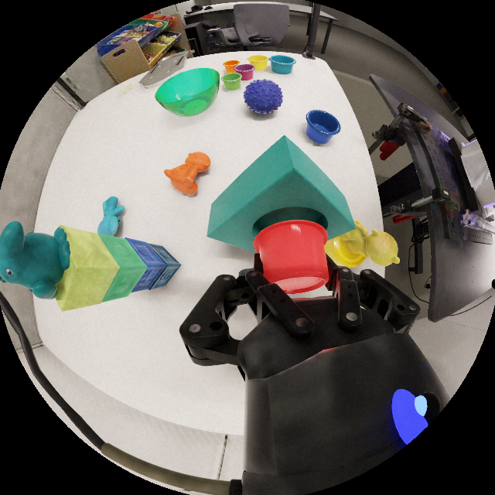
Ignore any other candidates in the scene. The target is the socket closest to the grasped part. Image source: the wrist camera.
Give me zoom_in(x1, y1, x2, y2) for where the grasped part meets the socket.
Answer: zoom_in(210, 190, 370, 350)
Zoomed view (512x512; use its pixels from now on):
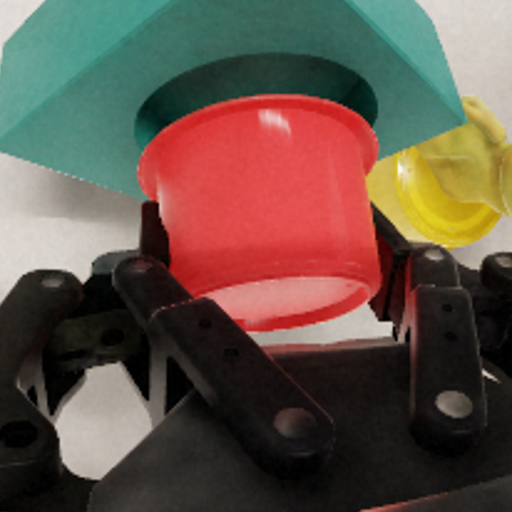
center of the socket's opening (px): [257, 129]
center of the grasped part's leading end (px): [258, 163]
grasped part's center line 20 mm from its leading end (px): [266, 226]
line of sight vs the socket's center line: 60°
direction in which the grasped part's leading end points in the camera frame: [0.00, -0.88, 0.48]
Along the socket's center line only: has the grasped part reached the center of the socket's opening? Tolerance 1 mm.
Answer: no
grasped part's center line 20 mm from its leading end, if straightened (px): [265, 228]
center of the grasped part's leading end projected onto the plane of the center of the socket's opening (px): [254, 130]
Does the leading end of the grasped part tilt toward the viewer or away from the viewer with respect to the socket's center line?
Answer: away
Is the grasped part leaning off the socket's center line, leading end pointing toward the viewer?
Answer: no
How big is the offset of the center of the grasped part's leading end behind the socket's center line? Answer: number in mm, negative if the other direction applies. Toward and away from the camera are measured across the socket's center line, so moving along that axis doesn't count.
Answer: 0.1
